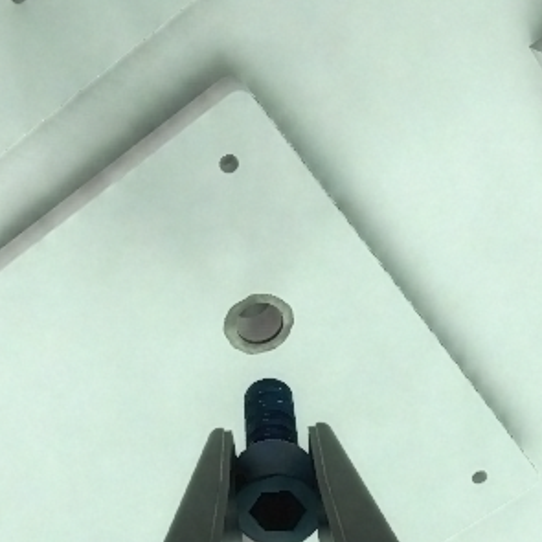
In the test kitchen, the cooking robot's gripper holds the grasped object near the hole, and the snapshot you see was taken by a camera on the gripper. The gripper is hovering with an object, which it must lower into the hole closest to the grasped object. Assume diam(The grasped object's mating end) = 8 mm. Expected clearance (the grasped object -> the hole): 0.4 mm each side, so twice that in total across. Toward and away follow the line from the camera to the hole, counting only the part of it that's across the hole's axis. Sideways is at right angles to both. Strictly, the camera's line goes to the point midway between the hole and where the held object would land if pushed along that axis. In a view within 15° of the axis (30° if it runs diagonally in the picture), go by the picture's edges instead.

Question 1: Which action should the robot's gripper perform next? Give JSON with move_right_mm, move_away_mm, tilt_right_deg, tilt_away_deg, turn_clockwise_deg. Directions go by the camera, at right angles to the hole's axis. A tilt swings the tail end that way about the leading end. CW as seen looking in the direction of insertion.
{"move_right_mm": 3.4, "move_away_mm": -1.1, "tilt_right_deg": 9, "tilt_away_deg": 6, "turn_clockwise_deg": 0}
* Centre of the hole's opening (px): (259, 323)
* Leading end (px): (268, 397)
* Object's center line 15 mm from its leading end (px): (272, 452)
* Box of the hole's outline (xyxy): [236, 302, 283, 344]
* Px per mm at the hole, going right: 5.4
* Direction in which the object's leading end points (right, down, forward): [0.10, -0.37, 0.93]

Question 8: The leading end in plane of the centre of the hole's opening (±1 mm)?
No
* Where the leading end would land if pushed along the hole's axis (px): (244, 334)
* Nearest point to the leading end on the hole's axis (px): (285, 385)
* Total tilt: 10 degrees
